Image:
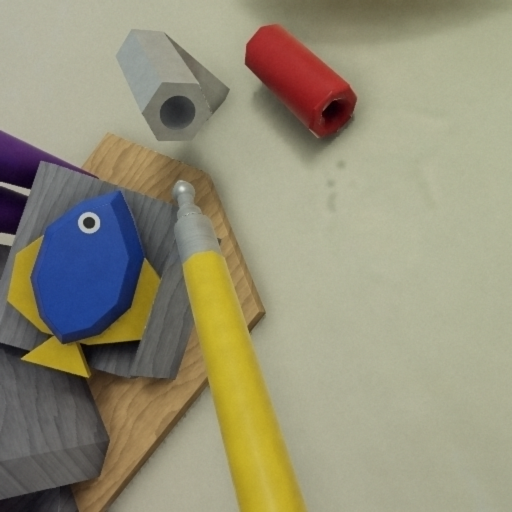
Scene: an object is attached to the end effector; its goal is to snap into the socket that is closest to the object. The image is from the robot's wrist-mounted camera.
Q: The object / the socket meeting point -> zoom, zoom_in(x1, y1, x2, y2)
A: zoom_in(30, 20, 270, 260)
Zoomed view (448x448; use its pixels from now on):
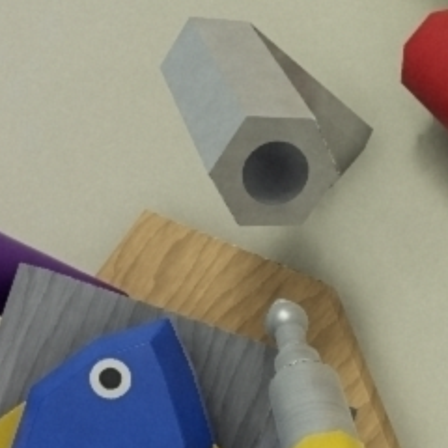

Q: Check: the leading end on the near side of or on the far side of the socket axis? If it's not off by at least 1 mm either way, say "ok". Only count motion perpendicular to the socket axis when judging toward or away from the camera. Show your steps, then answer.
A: Leading end at (280, 303), socket at (275, 173)
Gap along the axis ≈ 23.8 mm
Pushed straight in, it lands at (240, 217)
Its miss has a component of 22.9 px to the far side
Scale that way ≈ 5.84 px/mm
Offset = 22.9 / 5.84 = 3.9 mm
Answer: Far side

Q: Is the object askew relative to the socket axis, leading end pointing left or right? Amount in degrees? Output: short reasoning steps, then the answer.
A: Leading end at (280, 303)
10 mm back along its center line: (293, 348)
If it were straight, that would be at (301, 346)
The difference has a component of 7.9 px left
At about 7.64 px/mm, that's 7.9 / 7.64 = 1.0 mm
Its back end leans asin(1.0 / 10) = 6° that way, so its leading end points right
Answer: Right, 6 degrees

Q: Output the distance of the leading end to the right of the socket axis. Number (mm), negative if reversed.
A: -8.0
